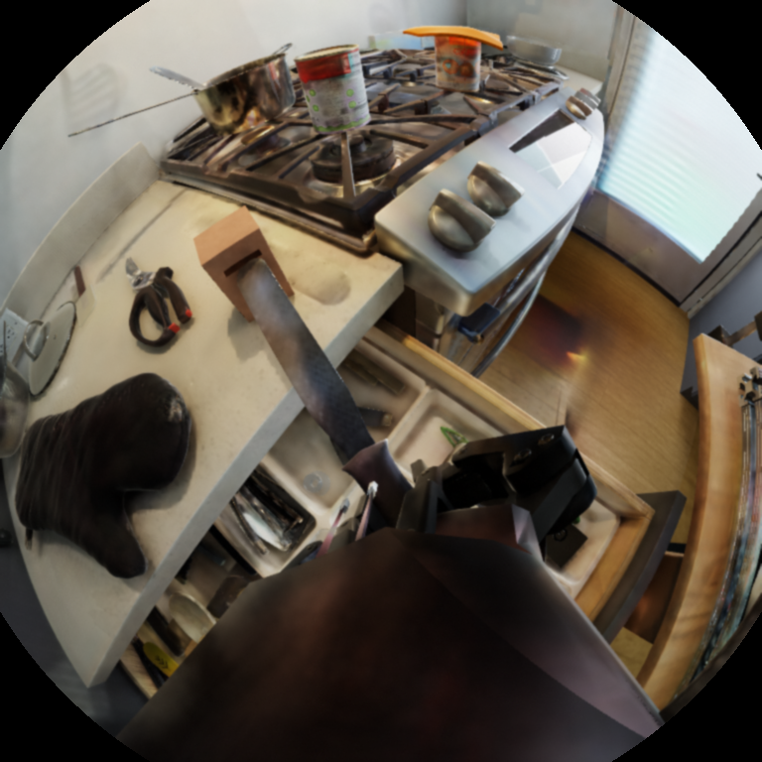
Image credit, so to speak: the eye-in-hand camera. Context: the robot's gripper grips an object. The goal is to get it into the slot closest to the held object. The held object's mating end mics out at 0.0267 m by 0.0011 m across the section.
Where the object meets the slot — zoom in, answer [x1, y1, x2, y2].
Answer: [190, 210, 340, 360]
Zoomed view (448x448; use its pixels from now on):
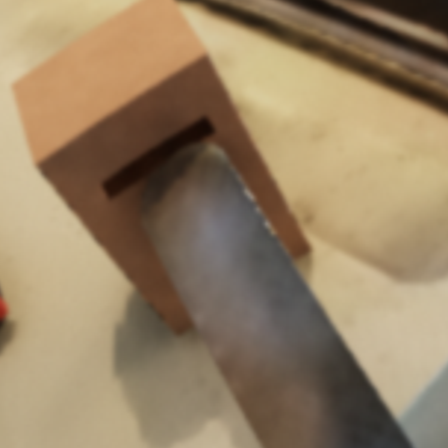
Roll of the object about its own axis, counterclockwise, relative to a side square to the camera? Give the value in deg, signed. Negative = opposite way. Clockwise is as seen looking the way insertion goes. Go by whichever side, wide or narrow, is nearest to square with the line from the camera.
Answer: 16
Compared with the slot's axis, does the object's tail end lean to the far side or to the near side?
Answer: Far side
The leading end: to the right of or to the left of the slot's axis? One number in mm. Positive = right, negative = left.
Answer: 1.9
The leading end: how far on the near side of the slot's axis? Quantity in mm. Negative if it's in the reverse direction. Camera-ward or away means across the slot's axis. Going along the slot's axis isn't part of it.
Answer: -1.4
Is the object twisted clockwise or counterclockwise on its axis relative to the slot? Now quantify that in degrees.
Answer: Counterclockwise, 14°
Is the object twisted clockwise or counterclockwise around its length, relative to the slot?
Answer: Counterclockwise
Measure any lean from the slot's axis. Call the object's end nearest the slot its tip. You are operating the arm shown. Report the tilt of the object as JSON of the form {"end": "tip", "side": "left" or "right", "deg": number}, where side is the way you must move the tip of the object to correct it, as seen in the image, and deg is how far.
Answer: {"end": "tip", "side": "right", "deg": 3}
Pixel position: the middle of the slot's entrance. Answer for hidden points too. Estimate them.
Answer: (156, 157)
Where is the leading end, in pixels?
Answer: (166, 161)
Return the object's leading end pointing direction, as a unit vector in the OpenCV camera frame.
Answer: [-0.57, -0.81, 0.15]
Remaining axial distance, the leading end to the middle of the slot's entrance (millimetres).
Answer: 1.7 mm
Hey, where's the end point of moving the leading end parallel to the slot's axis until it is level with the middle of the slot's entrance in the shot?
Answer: (164, 158)
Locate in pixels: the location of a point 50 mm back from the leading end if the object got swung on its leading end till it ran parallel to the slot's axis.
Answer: (232, 290)
